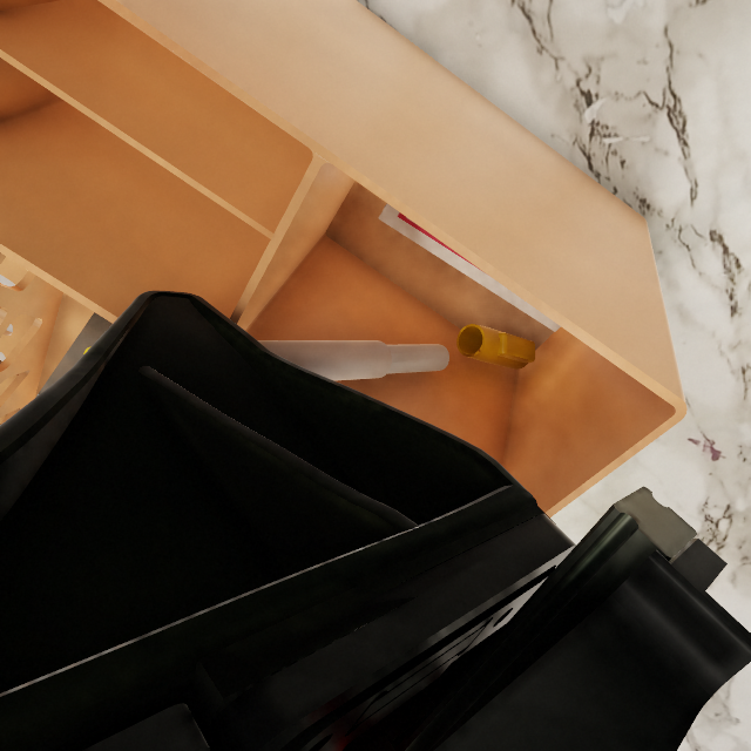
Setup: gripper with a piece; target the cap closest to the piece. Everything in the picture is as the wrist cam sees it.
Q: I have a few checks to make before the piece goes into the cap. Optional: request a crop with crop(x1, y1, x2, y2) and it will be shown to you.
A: crop(360, 290, 520, 450)
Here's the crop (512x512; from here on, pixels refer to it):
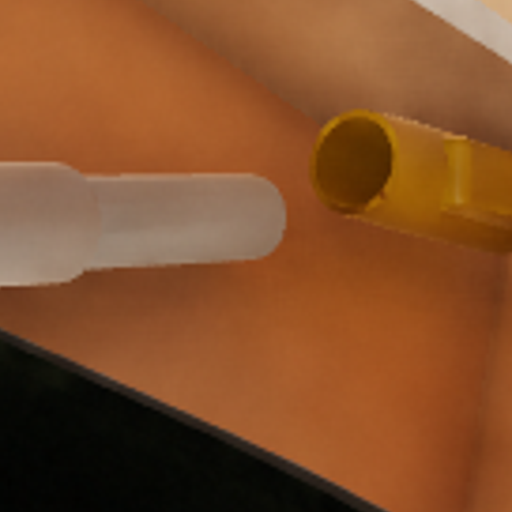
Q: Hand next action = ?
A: Tilt the piece's rear end 9 deg toward the top of the picture, pivoting on its leading end. Move the piece 7.1 mm toward the top of the picture and 3.4 mm toward the viewer. Then push it straight in.
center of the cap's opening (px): x=354, y=162
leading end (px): x=251, y=217
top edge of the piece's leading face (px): x=258, y=175
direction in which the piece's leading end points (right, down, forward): [0.68, -0.04, 0.74]
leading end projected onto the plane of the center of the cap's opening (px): x=304, y=229
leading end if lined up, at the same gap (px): x=302, y=147
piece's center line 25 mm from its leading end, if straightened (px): x=70, y=175
